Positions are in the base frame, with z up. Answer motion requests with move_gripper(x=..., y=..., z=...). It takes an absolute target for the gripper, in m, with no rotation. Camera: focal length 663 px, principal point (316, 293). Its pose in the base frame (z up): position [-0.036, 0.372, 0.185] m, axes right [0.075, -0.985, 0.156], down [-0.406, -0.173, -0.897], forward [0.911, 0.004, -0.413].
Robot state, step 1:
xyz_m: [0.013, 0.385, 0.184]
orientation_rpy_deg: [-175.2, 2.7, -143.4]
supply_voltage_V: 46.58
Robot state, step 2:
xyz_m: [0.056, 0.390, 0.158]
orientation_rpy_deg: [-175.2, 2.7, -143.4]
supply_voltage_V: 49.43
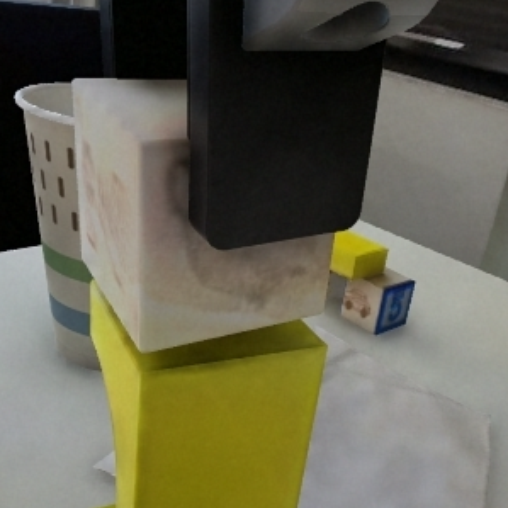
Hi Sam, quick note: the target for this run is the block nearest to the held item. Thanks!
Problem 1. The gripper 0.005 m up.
move_gripper(x=0.056, y=0.390, z=0.163)
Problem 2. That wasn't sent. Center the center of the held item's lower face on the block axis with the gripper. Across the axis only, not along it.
move_gripper(x=0.057, y=0.389, z=0.158)
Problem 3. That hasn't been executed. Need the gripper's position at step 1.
[0.013, 0.385, 0.184]
